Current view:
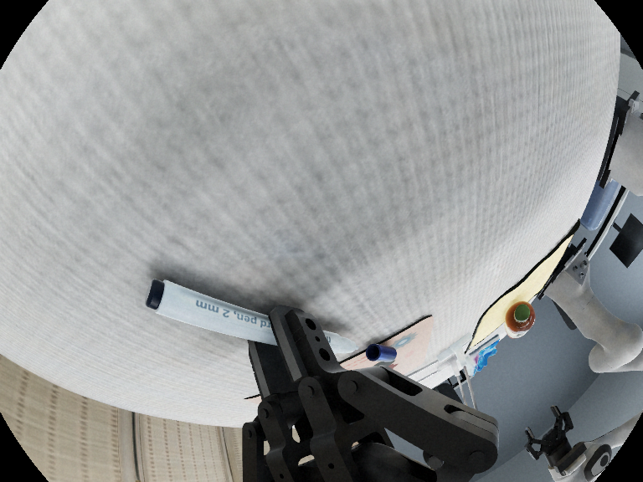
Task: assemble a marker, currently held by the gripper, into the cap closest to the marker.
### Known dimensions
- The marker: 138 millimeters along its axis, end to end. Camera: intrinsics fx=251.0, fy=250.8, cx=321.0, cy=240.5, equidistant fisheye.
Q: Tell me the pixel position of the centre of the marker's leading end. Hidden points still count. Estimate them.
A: [357, 347]
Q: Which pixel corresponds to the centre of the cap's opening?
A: [373, 352]
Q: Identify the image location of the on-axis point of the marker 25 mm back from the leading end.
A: [335, 344]
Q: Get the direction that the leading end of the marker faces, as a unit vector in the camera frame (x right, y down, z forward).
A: [0.66, 0.41, 0.63]
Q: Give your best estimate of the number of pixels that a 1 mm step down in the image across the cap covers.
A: 1.2
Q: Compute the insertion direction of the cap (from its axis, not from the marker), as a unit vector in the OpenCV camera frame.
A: [0.67, 0.41, 0.63]
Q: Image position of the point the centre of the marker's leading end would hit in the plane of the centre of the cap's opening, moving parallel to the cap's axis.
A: [379, 350]
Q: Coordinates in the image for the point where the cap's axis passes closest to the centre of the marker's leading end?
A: [350, 349]
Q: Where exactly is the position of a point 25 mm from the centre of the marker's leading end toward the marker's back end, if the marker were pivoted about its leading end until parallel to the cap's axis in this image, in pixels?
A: [334, 344]
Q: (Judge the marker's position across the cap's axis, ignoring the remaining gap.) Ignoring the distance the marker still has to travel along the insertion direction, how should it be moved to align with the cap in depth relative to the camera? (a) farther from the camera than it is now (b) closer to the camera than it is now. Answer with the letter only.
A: a
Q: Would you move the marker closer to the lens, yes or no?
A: No
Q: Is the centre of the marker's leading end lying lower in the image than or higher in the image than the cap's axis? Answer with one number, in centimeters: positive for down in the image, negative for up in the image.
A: -0.20
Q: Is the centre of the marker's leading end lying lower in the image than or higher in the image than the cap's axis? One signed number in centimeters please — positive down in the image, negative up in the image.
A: -0.20
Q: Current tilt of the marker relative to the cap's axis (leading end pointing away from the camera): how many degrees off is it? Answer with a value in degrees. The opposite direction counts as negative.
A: 0.6
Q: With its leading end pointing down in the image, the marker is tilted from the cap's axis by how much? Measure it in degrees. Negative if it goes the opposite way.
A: 0.0
